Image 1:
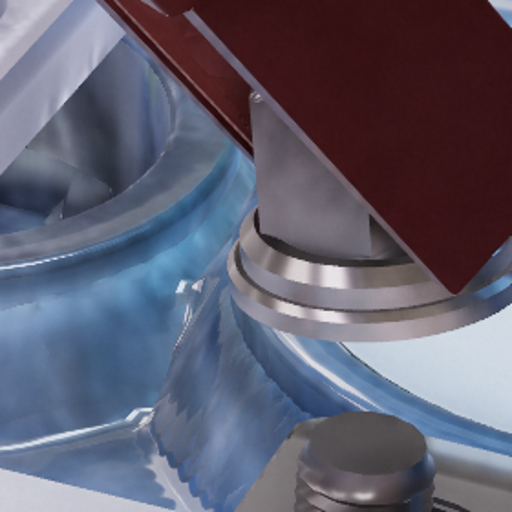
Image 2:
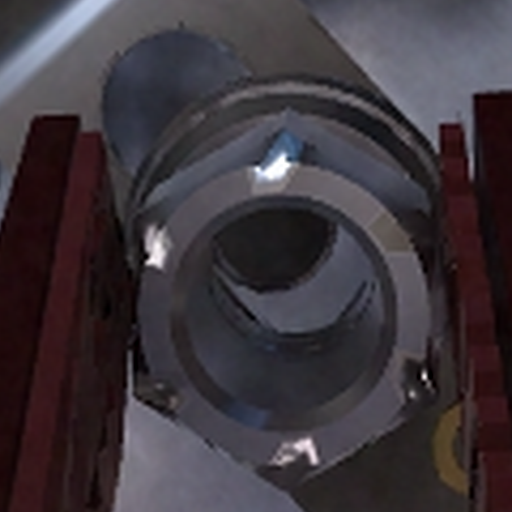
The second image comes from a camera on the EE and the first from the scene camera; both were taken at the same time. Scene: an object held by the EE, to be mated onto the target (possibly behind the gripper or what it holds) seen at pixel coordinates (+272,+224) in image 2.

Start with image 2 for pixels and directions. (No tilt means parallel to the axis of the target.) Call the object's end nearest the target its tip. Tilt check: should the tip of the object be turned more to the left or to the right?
left
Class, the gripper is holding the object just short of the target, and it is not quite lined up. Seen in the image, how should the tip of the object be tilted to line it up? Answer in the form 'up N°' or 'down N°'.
down 4°
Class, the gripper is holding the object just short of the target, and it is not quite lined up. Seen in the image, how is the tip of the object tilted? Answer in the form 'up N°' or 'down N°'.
up 4°
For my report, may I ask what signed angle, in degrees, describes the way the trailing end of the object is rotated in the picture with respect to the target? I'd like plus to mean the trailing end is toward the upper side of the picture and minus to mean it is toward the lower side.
-4°
